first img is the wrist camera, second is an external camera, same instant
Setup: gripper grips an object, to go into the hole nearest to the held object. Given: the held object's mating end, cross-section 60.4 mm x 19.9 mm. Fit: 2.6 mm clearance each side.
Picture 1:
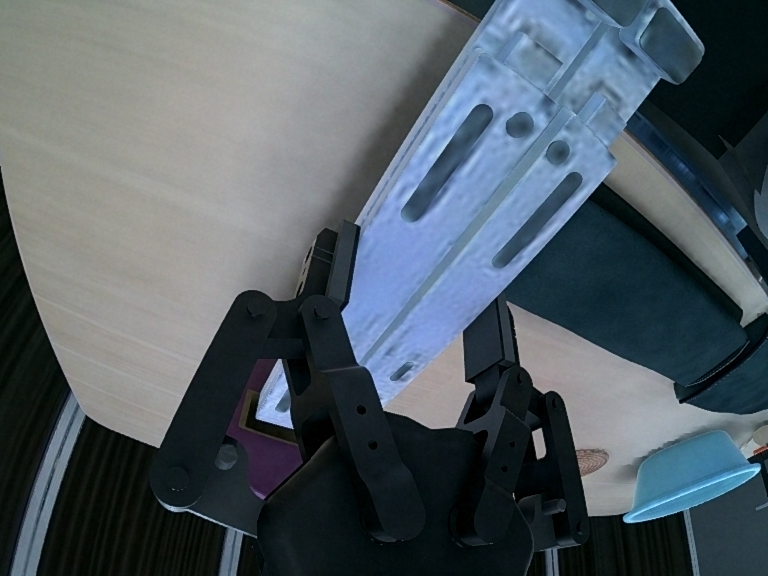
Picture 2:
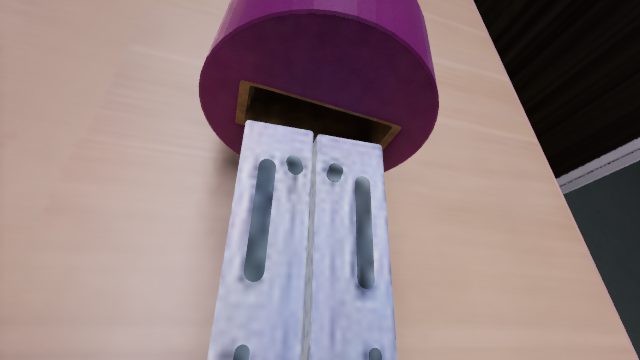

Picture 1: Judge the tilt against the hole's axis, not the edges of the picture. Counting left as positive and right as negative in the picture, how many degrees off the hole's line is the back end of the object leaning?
4°
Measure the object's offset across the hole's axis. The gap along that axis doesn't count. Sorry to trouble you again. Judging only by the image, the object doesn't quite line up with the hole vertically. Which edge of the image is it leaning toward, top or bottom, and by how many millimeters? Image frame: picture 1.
Top, 2 mm
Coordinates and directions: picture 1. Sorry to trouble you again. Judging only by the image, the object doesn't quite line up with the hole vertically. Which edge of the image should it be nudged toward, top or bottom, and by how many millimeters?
Bottom, 2 mm
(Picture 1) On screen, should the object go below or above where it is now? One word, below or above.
below
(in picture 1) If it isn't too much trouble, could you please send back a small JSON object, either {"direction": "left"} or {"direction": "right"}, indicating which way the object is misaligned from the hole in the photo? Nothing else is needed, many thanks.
{"direction": "right"}
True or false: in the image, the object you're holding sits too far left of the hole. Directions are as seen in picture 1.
False
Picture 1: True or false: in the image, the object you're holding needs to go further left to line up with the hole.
True
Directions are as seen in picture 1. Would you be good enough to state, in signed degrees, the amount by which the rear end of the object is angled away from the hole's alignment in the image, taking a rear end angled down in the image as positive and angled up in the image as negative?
-4°
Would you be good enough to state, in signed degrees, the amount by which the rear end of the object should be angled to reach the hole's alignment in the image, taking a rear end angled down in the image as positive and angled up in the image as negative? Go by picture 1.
+4°
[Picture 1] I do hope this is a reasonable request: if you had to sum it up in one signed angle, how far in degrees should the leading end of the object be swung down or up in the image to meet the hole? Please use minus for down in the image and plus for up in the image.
+4°
